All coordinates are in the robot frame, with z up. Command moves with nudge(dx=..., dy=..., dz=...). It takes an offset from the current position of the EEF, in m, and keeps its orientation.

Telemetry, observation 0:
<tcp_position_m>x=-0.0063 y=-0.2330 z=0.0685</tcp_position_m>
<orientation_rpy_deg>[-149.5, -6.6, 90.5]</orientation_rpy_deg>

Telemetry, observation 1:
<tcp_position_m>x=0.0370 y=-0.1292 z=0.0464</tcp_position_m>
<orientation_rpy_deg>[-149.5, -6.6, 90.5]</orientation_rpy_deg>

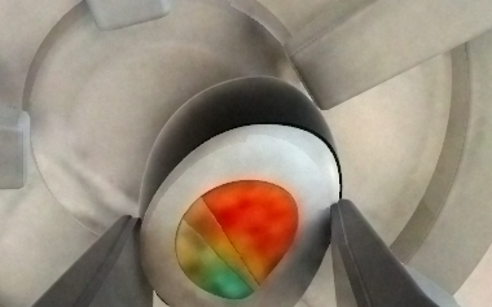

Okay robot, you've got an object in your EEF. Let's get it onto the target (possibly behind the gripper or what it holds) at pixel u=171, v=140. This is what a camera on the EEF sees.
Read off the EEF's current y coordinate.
-0.1292 m

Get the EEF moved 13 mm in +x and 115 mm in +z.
nudge(dx=0.0130, dy=0.0000, dz=0.1150)
